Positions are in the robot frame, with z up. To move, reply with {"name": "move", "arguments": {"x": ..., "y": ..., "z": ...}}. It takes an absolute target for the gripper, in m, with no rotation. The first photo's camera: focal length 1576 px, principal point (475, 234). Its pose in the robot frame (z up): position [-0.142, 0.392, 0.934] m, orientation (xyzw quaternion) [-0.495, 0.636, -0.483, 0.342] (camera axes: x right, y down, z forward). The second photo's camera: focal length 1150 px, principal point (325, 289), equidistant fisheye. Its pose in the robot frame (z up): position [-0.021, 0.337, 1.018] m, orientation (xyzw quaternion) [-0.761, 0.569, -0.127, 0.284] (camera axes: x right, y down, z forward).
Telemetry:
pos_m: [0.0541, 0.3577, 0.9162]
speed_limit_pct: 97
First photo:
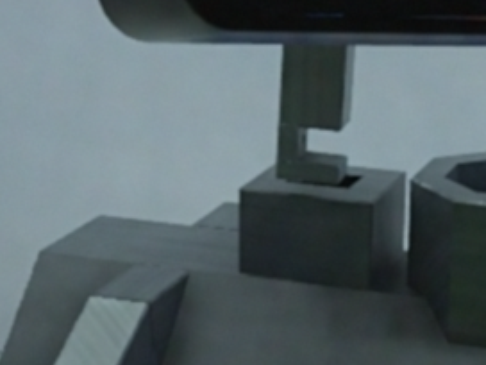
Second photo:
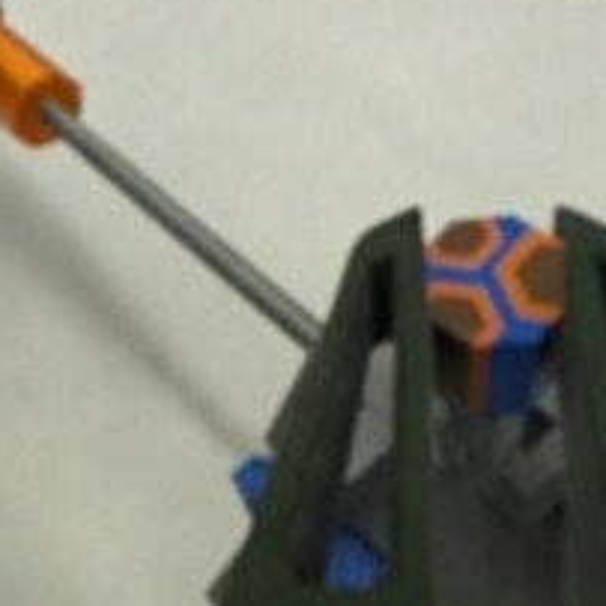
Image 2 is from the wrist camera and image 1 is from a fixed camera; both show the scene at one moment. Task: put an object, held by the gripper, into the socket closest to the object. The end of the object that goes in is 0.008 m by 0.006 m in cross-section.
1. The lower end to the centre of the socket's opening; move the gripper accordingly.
{"name": "move", "arguments": {"x": 0.0624, "y": 0.3544, "z": 0.9135}}

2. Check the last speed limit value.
97%

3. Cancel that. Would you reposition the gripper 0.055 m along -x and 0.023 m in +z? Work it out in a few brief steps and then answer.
Now at [0.0541, 0.3577, 0.9162]
Move by [-0.0550, 0.0000, 0.0230]
x: 0.0541 - 0.0550 = -0.0009
y: 0.3577 + 0.0000 = 0.3577
z: 0.9162 + 0.0230 = 0.9392
Answer: {"name": "move", "arguments": {"x": -0.0009, "y": 0.3577, "z": 0.9392}}
